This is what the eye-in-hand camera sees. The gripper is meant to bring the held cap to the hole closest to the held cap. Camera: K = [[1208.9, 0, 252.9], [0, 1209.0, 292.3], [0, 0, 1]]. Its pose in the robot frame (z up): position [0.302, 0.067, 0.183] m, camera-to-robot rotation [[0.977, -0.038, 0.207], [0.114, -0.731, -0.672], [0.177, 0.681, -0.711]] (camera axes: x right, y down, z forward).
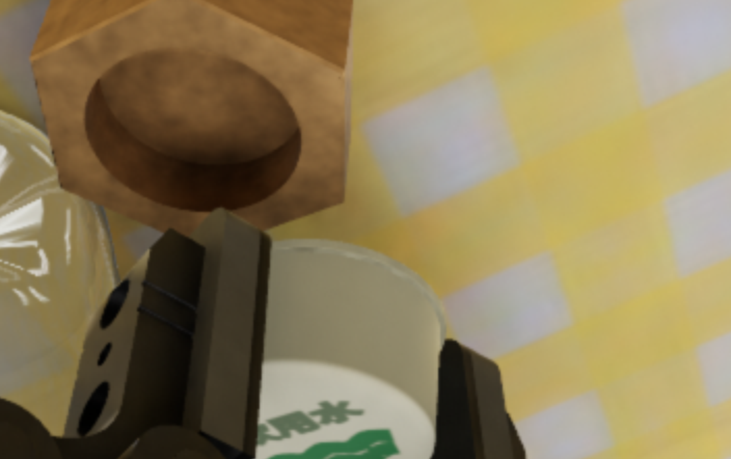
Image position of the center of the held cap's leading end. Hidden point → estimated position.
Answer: (325, 314)
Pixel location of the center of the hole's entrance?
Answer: (192, 135)
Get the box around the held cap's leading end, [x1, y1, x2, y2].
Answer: [208, 238, 447, 380]
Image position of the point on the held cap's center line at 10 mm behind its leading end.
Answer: (315, 378)
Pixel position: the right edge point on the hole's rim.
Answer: (300, 153)
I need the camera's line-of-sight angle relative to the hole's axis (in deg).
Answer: 44°
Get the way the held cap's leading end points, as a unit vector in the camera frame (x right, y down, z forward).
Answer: [0.16, -0.80, 0.58]
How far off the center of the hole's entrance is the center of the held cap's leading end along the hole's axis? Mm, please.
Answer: 31.1 mm
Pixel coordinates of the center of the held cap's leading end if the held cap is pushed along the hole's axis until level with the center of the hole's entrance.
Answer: (343, 151)
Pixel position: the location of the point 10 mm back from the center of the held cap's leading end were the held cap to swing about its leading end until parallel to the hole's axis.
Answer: (319, 376)
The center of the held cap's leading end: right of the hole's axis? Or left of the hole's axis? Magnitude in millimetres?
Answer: right, 22.4 mm
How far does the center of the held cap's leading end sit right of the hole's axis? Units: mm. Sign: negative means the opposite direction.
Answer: +22.4
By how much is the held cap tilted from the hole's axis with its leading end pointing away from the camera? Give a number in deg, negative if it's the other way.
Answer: -4
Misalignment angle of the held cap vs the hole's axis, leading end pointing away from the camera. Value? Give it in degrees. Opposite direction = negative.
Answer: -4
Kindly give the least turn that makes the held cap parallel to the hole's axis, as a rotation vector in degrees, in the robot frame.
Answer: [-4, 2, -1]
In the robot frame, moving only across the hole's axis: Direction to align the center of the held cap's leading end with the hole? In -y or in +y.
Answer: -y
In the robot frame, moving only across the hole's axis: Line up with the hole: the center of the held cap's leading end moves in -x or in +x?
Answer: -x
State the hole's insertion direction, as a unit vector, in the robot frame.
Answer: [0.28, 0.14, -0.95]
